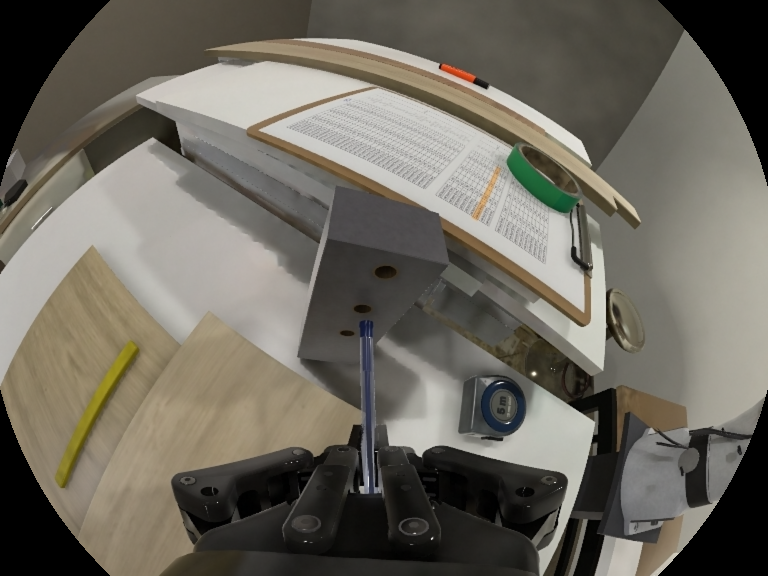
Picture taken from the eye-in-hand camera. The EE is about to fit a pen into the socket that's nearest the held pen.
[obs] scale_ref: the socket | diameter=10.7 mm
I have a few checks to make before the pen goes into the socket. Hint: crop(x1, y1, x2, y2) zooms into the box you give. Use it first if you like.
crop(320, 290, 420, 390)
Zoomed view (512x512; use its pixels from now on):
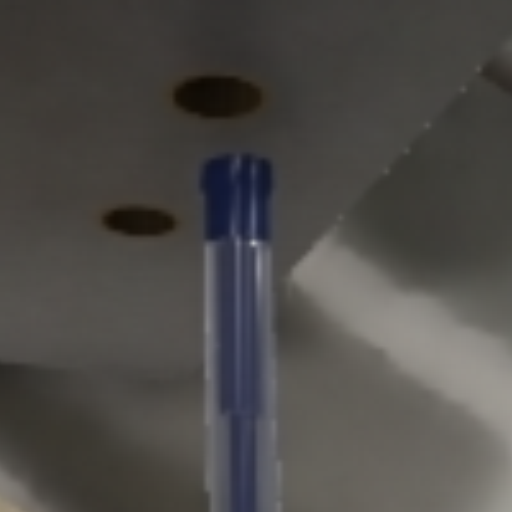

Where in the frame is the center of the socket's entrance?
(217, 97)

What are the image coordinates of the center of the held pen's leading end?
(236, 167)

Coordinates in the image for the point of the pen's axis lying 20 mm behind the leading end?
(239, 330)

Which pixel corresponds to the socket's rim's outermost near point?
(217, 75)

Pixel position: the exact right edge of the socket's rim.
(263, 98)

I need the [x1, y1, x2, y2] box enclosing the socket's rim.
[171, 75, 263, 117]

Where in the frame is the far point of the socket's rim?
(217, 118)

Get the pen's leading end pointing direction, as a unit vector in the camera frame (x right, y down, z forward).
[-0.04, -0.88, 0.47]

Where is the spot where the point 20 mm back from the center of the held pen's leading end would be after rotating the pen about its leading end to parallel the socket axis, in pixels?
(235, 326)

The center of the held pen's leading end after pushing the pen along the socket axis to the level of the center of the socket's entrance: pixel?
(237, 125)

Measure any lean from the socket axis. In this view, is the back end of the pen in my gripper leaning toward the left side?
No

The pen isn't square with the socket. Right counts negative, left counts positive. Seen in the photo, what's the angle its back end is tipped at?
-2°

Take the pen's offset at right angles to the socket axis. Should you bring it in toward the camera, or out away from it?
In toward the camera

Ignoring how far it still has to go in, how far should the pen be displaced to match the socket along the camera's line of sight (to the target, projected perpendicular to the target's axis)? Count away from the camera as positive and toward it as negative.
-7.2 mm

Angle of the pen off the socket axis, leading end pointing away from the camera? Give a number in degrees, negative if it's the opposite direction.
-4

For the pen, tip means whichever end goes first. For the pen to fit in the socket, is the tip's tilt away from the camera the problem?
No
